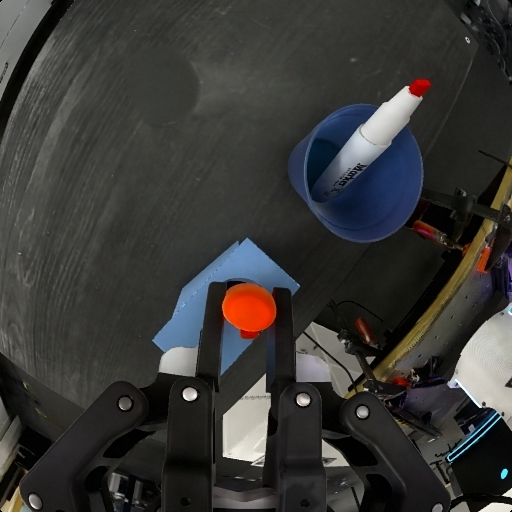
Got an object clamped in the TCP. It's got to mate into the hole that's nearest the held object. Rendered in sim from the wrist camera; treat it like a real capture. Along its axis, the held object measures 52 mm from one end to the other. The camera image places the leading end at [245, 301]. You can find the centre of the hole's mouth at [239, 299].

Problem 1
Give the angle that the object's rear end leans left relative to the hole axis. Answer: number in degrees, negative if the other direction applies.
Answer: 5

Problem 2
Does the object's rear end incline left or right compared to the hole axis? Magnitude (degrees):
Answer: Left, 5°

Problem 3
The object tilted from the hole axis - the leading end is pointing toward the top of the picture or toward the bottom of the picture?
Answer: Up

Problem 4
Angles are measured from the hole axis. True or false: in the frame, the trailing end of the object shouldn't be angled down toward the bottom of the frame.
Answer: True

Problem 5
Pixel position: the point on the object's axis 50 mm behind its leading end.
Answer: [251, 314]

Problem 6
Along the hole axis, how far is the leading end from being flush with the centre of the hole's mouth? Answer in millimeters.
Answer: Unclear from nearly end-on: probably 0 to 12 mm. A side view would settle it.

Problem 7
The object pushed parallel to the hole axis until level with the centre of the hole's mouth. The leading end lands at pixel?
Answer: [245, 301]
